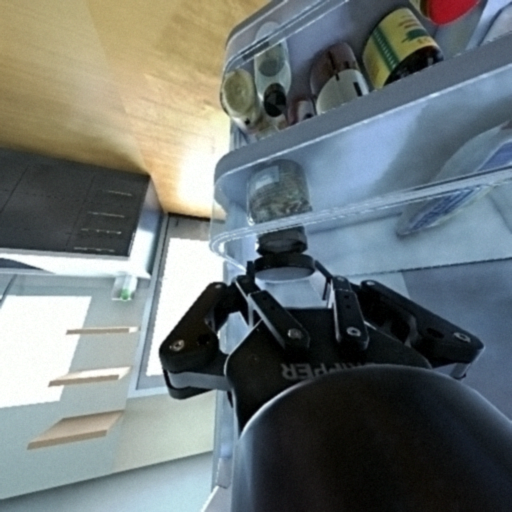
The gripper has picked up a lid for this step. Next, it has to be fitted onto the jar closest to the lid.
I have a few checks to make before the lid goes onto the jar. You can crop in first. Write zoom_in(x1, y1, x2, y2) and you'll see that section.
zoom_in(230, 220, 330, 320)
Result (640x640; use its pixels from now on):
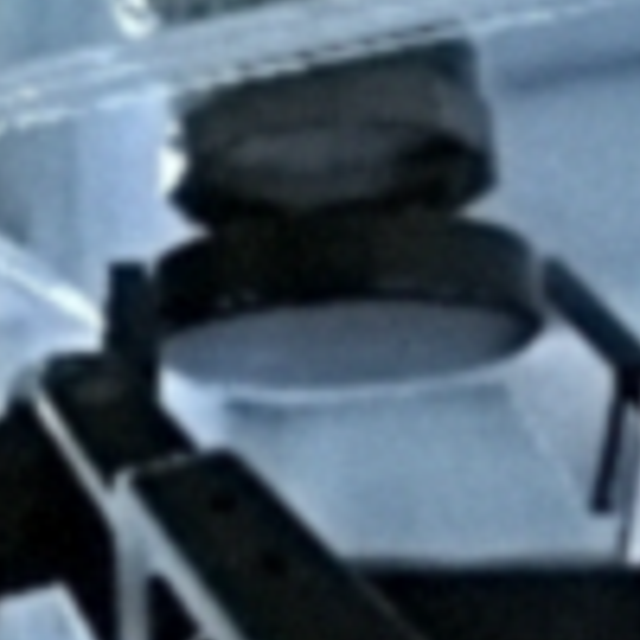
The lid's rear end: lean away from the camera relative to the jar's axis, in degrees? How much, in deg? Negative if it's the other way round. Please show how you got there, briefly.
If it were straight, the lid would be seen about 73° from end-on
It's seen about 73° from end-on
Its rear end leans 73 - 73 = 0°
Final answer: 0
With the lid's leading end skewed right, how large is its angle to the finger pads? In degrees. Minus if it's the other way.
0
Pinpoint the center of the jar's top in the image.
(330, 193)
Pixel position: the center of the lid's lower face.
(334, 275)
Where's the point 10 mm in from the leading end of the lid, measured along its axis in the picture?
(339, 340)
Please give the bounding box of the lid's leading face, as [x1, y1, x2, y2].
[142, 207, 537, 324]
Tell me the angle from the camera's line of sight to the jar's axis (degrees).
68
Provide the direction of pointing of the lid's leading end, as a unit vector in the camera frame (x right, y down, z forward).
[-0.02, -0.94, 0.34]
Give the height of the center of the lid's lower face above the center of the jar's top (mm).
14.4
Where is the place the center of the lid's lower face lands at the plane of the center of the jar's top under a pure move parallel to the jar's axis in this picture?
(329, 188)
